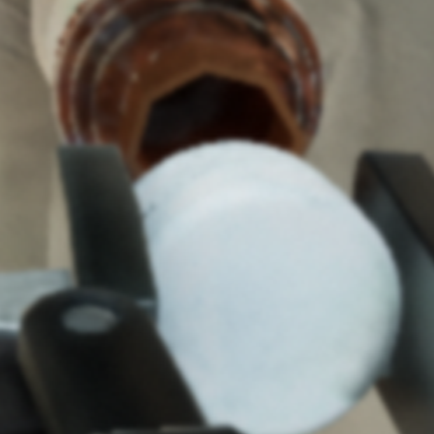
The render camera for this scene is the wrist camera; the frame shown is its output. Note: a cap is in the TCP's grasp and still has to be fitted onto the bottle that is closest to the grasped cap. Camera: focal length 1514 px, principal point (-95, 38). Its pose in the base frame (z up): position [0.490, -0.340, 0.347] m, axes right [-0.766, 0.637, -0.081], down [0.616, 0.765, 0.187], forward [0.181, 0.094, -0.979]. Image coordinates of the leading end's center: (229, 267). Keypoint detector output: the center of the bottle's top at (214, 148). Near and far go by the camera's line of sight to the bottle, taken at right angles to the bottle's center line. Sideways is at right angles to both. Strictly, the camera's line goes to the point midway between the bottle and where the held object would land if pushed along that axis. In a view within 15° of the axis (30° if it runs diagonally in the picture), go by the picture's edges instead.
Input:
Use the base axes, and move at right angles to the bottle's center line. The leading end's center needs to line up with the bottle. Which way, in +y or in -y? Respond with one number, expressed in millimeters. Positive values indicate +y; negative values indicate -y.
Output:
-2

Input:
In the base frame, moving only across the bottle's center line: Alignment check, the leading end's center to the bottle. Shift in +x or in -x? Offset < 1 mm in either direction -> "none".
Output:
-x

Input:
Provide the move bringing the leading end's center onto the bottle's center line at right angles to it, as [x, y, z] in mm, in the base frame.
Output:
[-4.8, -2.0, 0.0]

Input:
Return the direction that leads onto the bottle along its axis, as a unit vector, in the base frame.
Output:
[0.00, 0.00, -1.00]

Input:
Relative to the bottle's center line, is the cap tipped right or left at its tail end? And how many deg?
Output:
5 deg right

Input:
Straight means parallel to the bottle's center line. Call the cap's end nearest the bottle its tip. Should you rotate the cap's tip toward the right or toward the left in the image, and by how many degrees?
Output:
Toward the right, 5°

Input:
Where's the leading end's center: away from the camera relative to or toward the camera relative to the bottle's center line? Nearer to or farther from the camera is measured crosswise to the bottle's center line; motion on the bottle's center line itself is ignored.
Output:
away

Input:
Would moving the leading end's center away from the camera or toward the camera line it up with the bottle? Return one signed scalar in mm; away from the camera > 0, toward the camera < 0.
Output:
-3
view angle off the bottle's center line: 16 deg
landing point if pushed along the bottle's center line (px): (195, 180)
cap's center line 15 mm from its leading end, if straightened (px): (247, 315)
